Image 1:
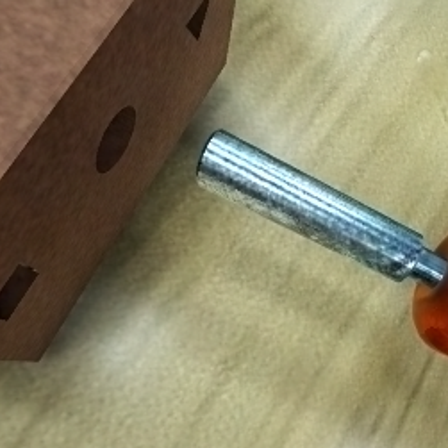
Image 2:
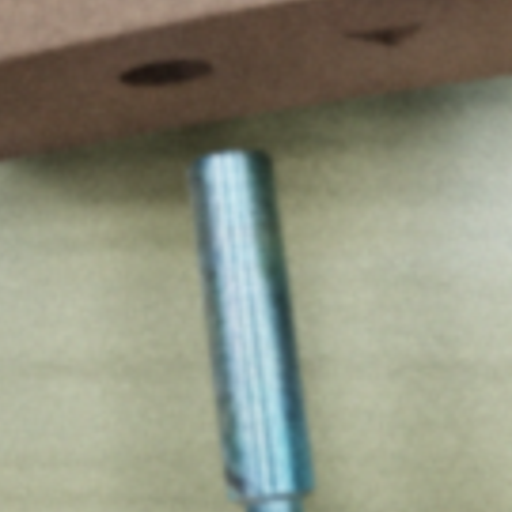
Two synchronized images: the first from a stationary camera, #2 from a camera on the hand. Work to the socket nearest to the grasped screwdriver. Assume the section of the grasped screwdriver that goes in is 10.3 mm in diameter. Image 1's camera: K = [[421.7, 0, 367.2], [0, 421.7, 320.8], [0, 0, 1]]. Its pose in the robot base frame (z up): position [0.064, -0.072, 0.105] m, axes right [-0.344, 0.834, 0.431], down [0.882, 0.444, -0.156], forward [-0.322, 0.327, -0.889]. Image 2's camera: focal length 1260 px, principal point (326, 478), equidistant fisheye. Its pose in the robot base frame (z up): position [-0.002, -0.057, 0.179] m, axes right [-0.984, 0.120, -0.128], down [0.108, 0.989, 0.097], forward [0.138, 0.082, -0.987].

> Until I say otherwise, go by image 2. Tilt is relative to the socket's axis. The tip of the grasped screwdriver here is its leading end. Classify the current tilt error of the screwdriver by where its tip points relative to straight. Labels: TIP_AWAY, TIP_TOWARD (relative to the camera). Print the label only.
TIP_AWAY

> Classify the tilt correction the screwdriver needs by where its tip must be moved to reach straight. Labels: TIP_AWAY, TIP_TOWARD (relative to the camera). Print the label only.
TIP_TOWARD

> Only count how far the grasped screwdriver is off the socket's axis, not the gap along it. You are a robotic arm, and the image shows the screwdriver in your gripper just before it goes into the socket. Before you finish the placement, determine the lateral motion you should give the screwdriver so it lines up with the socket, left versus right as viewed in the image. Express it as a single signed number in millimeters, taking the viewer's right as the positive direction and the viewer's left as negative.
-6.3 mm

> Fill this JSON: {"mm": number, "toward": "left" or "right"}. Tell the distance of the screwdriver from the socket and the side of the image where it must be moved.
{"mm": 6.3, "toward": "left"}
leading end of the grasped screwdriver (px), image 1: (207, 156)
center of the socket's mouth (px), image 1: (116, 140)
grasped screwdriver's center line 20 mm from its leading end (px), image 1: (314, 210)
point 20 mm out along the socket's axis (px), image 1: (236, 208)
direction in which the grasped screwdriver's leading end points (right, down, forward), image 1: [-0.88, -0.40, -0.24]
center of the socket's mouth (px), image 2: (166, 73)
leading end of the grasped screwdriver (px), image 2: (229, 161)
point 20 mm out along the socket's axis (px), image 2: (184, 234)
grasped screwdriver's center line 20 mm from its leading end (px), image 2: (250, 324)
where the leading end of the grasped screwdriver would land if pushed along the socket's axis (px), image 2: (218, 66)
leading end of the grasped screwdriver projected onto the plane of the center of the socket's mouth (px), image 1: (137, 114)
